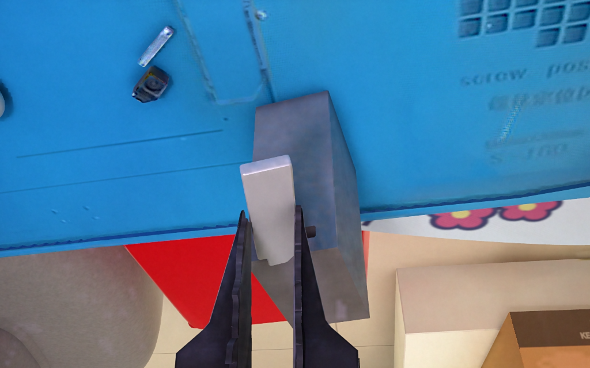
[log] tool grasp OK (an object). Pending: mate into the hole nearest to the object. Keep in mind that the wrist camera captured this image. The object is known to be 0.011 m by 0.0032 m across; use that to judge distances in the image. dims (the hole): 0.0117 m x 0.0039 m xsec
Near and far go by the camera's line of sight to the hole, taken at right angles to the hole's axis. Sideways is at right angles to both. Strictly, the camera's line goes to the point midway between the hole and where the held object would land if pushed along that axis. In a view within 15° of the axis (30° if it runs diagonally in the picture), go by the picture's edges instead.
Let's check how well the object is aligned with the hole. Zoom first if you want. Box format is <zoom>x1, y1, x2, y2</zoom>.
<zoom>150, 140, 340, 330</zoom>
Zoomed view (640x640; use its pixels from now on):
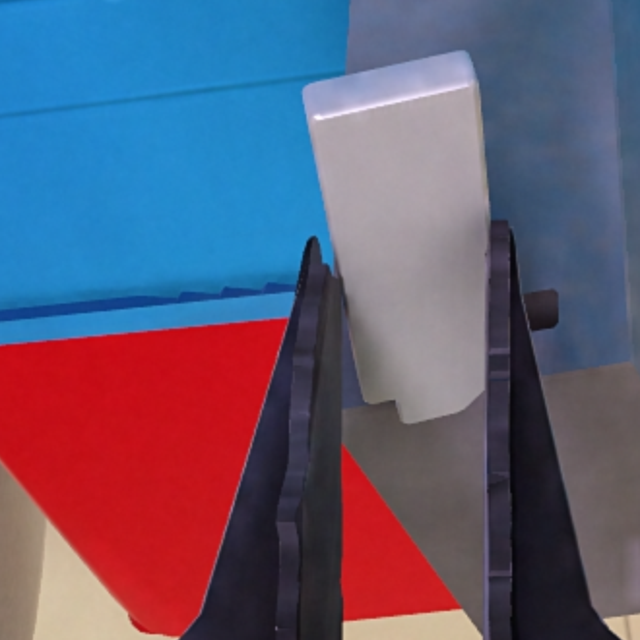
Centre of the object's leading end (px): (436, 402)
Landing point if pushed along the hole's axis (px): (452, 426)
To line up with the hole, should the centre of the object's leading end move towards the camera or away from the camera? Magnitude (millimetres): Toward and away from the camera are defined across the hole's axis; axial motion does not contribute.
Away, 7.5 mm
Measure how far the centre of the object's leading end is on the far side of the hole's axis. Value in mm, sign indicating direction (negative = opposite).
-7.5
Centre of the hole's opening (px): (490, 319)
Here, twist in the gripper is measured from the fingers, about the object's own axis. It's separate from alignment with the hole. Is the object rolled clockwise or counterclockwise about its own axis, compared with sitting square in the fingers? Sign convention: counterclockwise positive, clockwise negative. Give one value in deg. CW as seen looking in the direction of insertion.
15
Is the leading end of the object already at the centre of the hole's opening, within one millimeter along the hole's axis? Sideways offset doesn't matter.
No
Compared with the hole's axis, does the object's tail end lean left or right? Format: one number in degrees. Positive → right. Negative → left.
13
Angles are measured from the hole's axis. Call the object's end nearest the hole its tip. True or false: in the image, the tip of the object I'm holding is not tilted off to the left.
False
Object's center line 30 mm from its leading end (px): (402, 160)
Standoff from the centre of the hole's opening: 3.9 mm
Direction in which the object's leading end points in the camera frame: [0.05, 0.64, 0.76]
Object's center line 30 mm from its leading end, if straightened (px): (295, 176)
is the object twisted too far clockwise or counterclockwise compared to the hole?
counterclockwise
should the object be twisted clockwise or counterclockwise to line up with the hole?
clockwise
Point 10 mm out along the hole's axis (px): (453, 251)
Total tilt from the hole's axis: 14°
